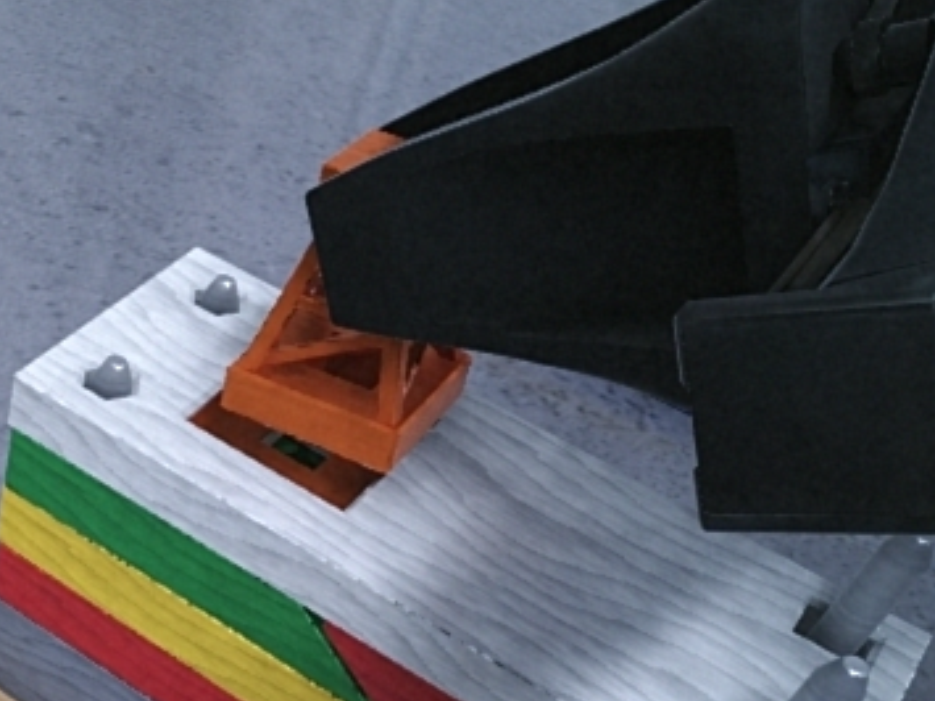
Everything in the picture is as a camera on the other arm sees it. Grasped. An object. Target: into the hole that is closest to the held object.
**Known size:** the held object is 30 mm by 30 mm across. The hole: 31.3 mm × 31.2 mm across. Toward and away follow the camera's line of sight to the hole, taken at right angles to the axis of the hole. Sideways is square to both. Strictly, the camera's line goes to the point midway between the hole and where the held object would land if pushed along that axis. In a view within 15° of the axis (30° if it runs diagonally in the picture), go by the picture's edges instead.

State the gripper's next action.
Tilt the object's tail end 6° to the right and 5° toward the viewer, pivoting on its bottom. Turn it 2° clockwise, as seen from its tail end. Move the object 0.40 cm to the left. Then push it straight in.

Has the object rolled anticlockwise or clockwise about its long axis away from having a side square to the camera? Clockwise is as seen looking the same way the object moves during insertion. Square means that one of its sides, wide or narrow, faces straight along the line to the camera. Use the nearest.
clockwise
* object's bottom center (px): (341, 403)
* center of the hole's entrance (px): (310, 417)
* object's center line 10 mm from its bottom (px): (354, 349)
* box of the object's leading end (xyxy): [217, 337, 461, 478]
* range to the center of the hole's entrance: 24.6 cm
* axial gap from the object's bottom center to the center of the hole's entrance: 0.46 cm
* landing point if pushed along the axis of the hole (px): (333, 424)
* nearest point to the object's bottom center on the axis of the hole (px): (318, 395)
